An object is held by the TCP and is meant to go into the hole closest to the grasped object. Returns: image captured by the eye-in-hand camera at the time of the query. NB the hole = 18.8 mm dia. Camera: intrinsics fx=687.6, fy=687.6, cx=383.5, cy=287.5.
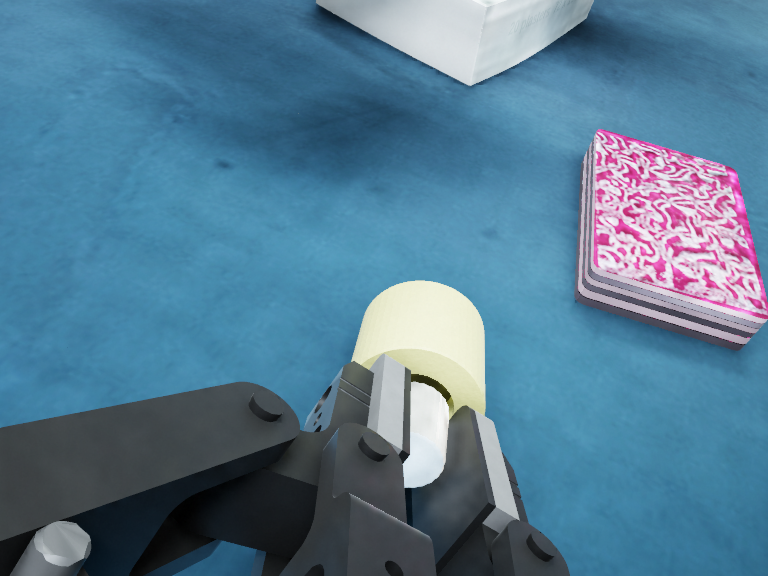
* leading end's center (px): [413, 409]
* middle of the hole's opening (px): [413, 406]
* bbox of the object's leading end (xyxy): [378, 380, 449, 437]
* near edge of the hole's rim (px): [417, 373]
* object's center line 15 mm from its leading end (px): [406, 456]
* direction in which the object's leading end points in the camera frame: [0.13, -0.48, 0.87]
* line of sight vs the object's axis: 39°
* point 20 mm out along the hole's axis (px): [404, 468]
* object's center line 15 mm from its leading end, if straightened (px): [407, 456]
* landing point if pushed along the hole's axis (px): [415, 397]
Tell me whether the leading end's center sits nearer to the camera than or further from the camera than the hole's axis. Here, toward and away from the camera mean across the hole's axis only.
nearer
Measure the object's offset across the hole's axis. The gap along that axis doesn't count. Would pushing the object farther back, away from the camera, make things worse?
No
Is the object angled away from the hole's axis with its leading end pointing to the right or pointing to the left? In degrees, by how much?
right, 1°
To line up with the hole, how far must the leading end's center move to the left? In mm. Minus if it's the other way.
0.2
